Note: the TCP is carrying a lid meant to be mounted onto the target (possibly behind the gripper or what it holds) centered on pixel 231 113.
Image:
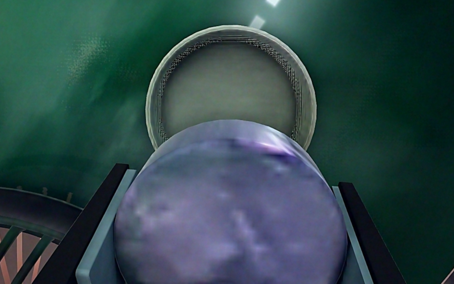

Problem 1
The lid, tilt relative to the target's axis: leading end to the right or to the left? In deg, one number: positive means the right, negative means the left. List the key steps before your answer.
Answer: Leading end at (230,212)
20 mm back along its center line: (228,253)
If it were straight, that would be at (234,241)
The difference has a component of 5.9 px to the left
At about 3.81 px/mm, that's 5.9 / 3.81 = 1.5 mm
Its back end leans asin(1.5 / 20) = 4° that way, so its leading end points to the right
Answer: 4

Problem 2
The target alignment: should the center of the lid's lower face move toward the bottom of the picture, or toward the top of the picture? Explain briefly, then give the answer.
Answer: Leading end at (230,212), target at (231,113)
Gap along the axis ≈ 10.3 mm
Pushed straight on, it lands at (228,201)
Its miss has a component of 88.0 px toward the bottom of the picture
Scale that way ≈ 2.83 px/mm
Offset = 88.0 / 2.83 = 31.1 mm
Answer: up

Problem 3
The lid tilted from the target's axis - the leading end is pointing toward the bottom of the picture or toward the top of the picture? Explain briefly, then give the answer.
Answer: Leading end at (230,212)
20 mm back along its center line: (228,253)
If it were straight, that would be at (234,241)
The difference has a component of 12.2 px toward the bottom of the picture
At about 3.59 px/mm, that's 12.2 / 3.59 = 3.4 mm
Its back end leans asin(3.4 / 20) = 10° that way, so its leading end points toward the top of the picture
Answer: up

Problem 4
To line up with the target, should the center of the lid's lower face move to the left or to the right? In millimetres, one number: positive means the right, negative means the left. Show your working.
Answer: Leading end at (230,212), target at (231,113)
Gap along the axis ≈ 10.3 mm
Pushed straight on, it lands at (228,201)
Its miss has a component of 3.2 px to the left
Scale that way ≈ 2.89 px/mm
Offset = 3.2 / 2.89 = 1.1 mm
Answer: 1.1

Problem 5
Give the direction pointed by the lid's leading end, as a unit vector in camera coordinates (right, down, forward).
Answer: [0.04, -0.31, 0.95]

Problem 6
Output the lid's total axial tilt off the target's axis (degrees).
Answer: 11°
